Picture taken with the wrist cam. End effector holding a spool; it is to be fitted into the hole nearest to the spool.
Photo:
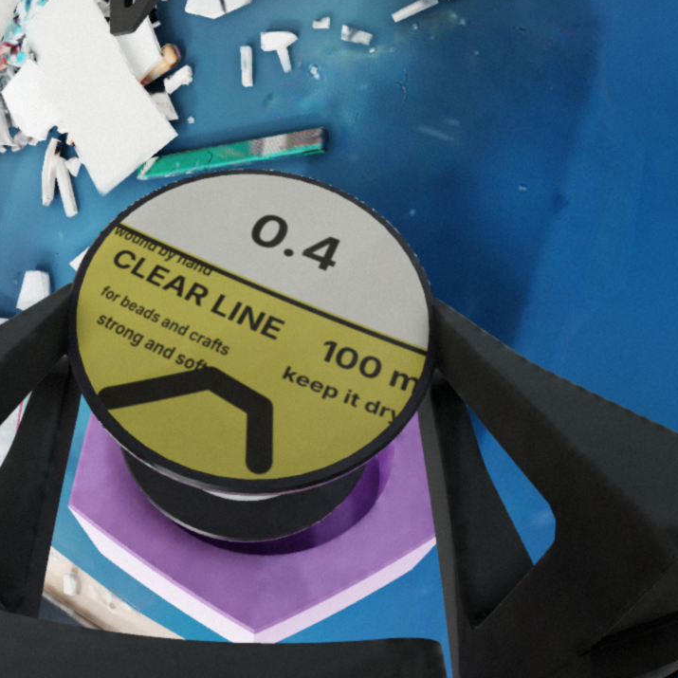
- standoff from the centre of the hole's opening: 7.5 mm
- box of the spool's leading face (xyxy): [120, 312, 371, 542]
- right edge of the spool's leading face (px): (371, 423)
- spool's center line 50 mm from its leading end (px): (251, 338)
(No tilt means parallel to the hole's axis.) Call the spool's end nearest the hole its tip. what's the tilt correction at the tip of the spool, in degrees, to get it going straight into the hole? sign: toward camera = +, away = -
+10°
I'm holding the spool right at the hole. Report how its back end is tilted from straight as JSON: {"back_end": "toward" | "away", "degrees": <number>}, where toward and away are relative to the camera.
{"back_end": "toward", "degrees": 10}
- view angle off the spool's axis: 19°
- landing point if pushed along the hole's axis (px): (245, 432)
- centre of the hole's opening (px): (264, 433)
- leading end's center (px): (245, 420)
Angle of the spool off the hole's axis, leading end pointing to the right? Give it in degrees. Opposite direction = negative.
-1
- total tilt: 10°
